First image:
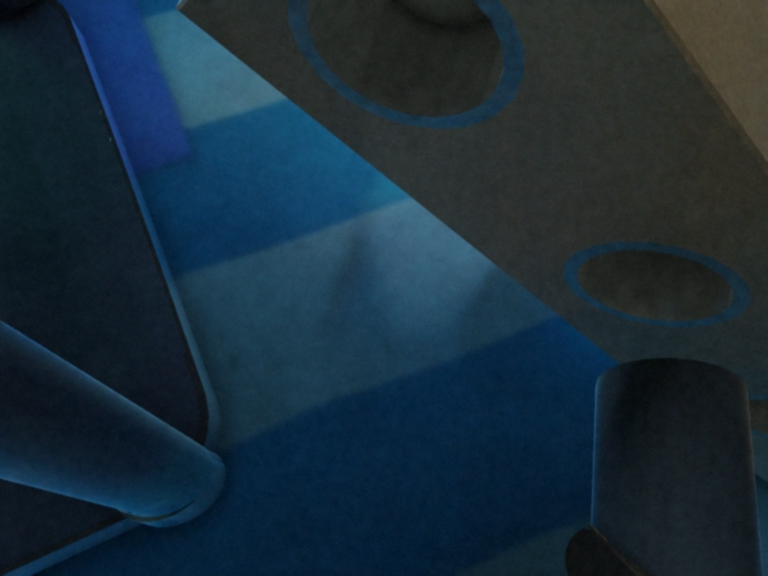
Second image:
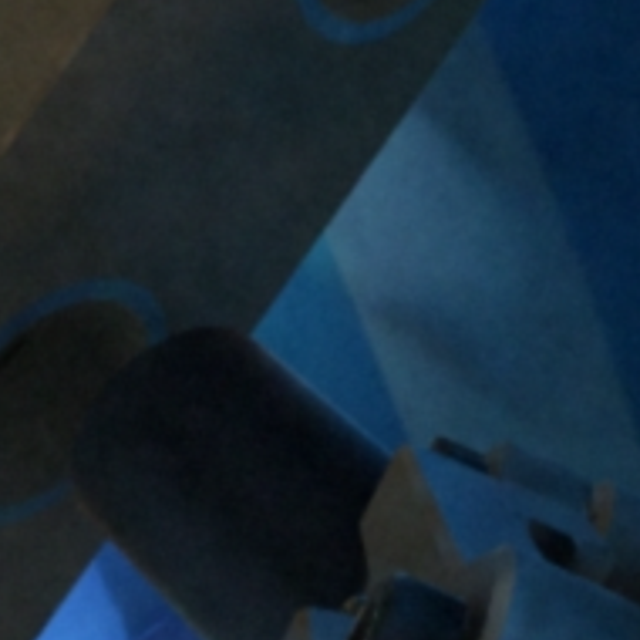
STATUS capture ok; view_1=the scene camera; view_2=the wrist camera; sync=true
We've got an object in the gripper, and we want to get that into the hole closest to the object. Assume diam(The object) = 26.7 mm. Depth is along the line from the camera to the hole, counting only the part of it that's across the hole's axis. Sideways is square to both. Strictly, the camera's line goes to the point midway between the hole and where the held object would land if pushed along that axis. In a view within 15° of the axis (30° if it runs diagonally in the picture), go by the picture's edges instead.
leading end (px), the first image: (668, 389)
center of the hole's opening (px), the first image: (651, 288)
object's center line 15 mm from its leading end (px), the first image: (670, 465)
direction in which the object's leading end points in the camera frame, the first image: [0.19, -0.84, 0.50]
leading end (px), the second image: (177, 431)
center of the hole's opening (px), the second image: (51, 404)
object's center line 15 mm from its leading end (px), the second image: (252, 502)
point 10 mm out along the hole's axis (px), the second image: (103, 451)
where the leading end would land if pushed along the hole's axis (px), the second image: (76, 345)
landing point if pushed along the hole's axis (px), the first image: (683, 305)
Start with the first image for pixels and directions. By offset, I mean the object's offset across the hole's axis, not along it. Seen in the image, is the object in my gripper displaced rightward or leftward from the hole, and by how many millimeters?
Rightward, 6.3 mm
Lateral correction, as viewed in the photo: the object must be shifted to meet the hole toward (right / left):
Left
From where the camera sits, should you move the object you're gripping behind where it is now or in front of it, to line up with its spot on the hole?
In front
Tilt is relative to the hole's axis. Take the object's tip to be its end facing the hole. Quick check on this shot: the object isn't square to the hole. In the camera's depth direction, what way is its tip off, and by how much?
Away from the camera, 6°
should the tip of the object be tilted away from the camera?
no
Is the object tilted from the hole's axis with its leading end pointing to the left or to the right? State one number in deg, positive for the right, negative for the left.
-9
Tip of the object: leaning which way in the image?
Left
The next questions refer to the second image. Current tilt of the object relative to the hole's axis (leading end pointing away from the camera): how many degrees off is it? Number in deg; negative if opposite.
11
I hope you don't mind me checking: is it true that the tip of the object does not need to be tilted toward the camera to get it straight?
No
